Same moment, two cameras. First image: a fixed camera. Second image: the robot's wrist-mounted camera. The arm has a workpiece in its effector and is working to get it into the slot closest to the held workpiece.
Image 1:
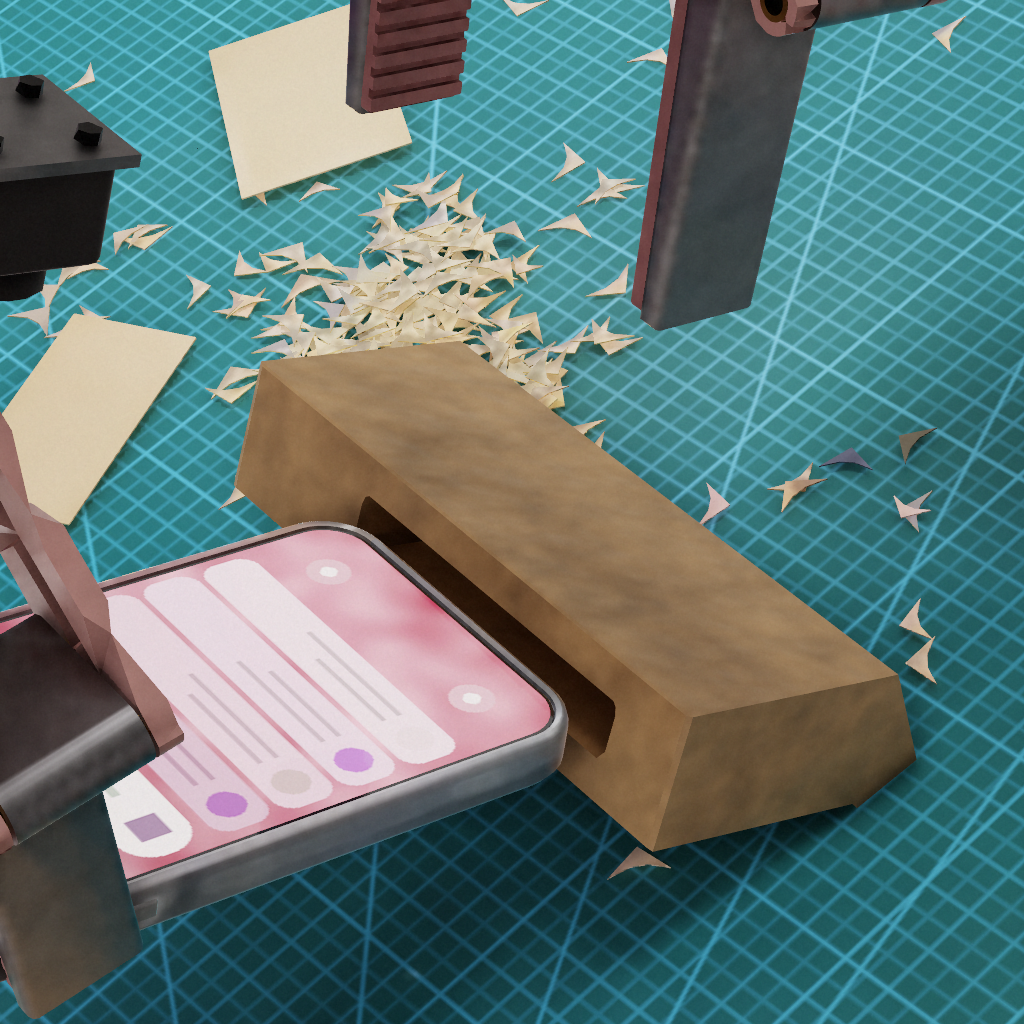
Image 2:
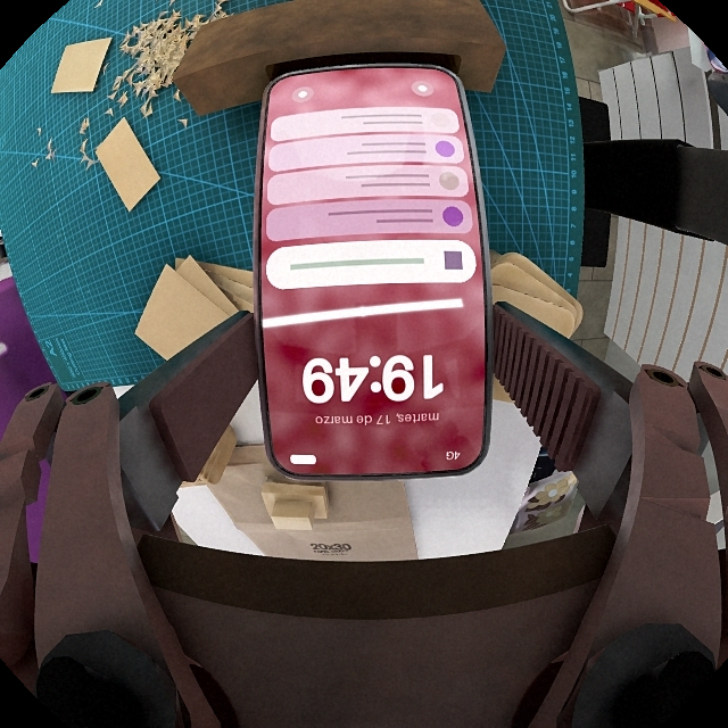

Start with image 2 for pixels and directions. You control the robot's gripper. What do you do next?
Tilt the workpiece's back end 8° toward the camera, pivoting on its leading end. Move the workpiece 2 mm toward the camera. Then guide it straight in.
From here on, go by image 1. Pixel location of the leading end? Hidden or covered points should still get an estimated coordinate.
(463, 633)
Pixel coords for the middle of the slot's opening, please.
(478, 622)
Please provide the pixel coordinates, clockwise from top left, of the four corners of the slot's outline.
(364, 492), (618, 705), (601, 762), (351, 547)
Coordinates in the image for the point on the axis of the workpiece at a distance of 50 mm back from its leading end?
(226, 711)
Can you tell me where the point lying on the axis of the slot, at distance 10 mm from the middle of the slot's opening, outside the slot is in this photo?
(434, 630)
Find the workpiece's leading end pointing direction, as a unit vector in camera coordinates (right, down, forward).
[0.79, -0.24, 0.57]
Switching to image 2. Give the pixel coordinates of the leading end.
(362, 70)
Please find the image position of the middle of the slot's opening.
(362, 63)
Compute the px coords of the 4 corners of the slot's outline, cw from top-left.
(263, 66), (462, 55), (457, 76), (271, 85)
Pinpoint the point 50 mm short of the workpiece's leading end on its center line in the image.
(367, 173)
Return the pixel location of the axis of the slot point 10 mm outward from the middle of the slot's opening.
(363, 77)
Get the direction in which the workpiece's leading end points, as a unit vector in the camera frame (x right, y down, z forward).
[-0.04, -0.99, -0.12]
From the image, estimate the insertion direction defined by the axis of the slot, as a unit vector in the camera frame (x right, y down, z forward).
[-0.02, -1.00, 0.03]
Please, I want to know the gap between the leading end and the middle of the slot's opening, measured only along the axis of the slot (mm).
3 mm
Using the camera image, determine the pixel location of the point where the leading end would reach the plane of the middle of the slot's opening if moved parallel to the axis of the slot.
(362, 67)
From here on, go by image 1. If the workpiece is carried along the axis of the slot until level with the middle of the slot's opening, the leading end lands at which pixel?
(475, 631)
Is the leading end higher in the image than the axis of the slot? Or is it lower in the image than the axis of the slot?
Lower
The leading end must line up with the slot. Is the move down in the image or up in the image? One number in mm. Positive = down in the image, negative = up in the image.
-2
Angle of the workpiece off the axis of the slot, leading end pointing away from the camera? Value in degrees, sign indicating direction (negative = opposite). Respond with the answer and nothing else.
-4
